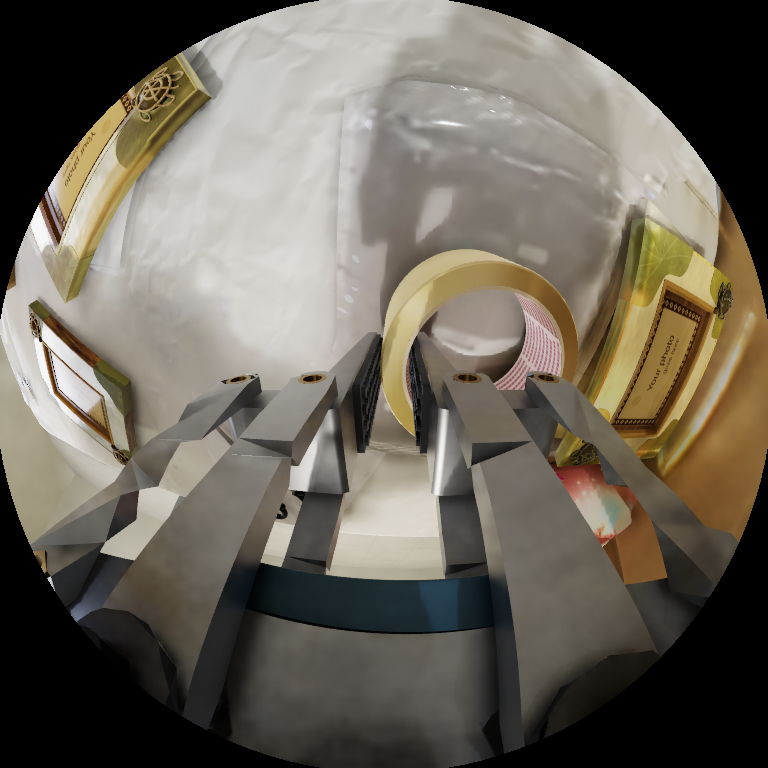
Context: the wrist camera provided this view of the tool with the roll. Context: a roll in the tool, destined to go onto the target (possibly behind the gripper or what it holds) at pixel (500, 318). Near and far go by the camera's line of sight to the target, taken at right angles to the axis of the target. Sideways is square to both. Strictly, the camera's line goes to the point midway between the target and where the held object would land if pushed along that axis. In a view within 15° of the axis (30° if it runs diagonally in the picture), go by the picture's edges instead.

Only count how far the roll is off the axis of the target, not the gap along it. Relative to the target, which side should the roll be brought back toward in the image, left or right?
Right
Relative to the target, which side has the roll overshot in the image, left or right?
Left
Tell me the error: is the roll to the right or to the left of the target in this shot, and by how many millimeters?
To the left, 21.8 millimeters
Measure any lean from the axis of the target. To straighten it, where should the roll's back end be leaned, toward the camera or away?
It should be leaned away from the camera.
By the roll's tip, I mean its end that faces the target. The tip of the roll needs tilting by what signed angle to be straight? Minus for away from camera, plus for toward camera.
+4.5°
